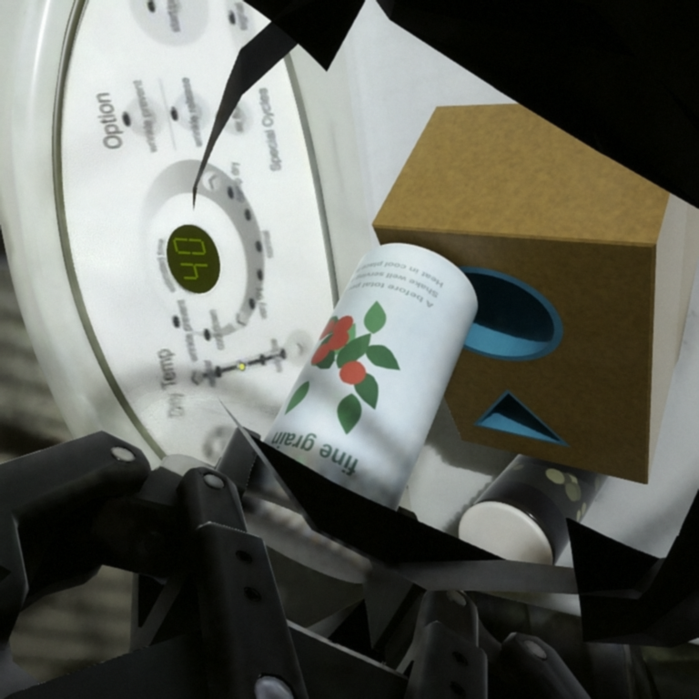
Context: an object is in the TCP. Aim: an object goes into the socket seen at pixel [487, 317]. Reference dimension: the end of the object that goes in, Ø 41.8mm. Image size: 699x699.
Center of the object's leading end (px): [419, 285]
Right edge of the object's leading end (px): [477, 310]
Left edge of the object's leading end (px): [362, 261]
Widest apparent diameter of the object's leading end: 124 px
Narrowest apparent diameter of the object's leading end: 71 px
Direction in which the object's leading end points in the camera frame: [0.41, -0.79, 0.45]
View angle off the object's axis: 55 degrees
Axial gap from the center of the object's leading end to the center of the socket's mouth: 1.9 mm
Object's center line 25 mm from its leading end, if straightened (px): [389, 346]
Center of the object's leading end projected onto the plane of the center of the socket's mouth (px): [421, 281]

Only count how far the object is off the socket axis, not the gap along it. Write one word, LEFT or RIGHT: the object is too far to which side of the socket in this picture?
LEFT

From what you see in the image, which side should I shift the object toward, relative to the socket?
The right

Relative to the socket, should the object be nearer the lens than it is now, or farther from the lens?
Farther

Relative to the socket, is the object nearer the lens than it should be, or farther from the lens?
Nearer

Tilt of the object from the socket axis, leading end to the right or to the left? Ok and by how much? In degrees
0 degrees
